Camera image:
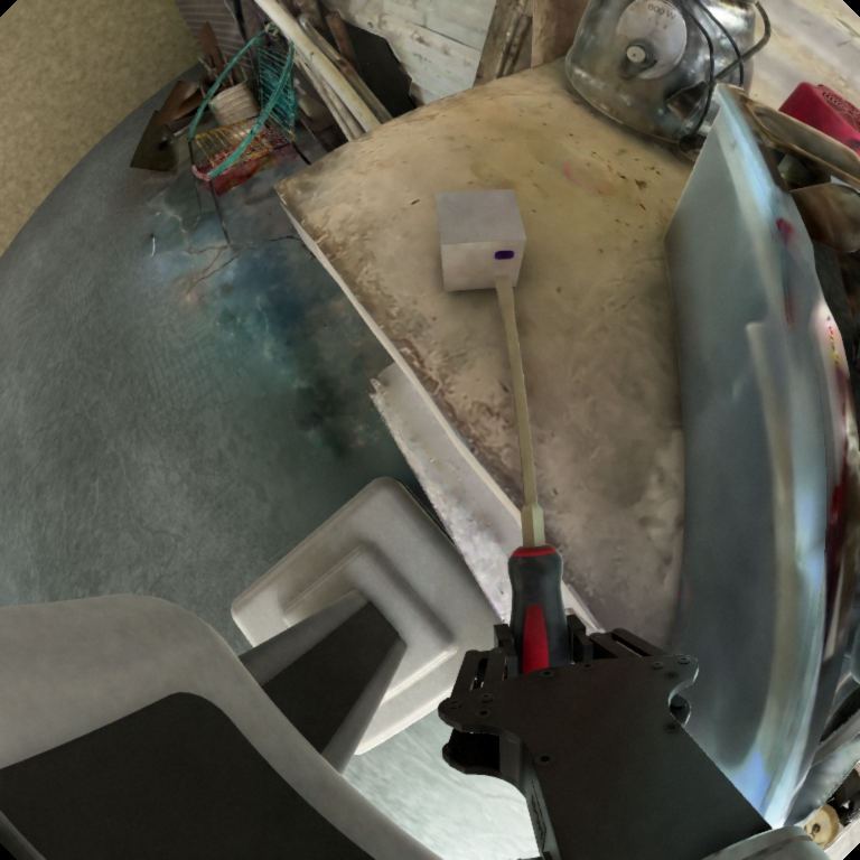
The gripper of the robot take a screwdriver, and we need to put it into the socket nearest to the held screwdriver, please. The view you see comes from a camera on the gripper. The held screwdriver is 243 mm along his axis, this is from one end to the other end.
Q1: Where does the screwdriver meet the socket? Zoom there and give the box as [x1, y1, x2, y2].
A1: [430, 230, 550, 350]
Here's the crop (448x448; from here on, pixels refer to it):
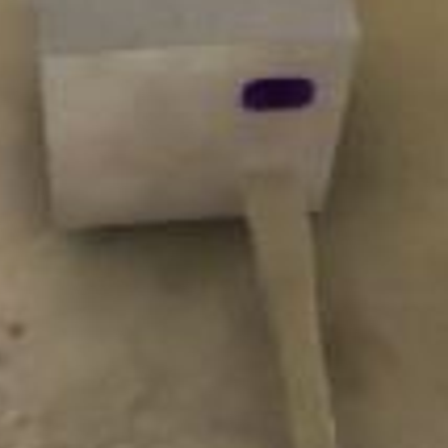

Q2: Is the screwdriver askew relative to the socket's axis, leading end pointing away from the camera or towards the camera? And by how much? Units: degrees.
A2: 0 degrees

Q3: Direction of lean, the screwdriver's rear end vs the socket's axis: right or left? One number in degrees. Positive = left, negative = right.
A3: 0

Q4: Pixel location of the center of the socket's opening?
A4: [278, 94]

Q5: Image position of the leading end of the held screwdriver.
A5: [269, 171]

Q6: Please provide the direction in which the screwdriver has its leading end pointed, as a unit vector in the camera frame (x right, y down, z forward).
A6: [-0.07, -0.98, 0.20]

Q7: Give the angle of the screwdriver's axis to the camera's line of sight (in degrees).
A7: 58

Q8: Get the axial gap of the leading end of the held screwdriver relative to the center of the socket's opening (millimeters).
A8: 13.4

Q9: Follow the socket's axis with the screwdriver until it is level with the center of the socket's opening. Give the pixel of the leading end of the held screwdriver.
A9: [256, 98]

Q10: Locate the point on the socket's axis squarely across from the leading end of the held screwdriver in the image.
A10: [292, 167]

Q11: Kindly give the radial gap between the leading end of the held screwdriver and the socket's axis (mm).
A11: 3.3

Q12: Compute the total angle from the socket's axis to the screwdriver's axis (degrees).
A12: 1
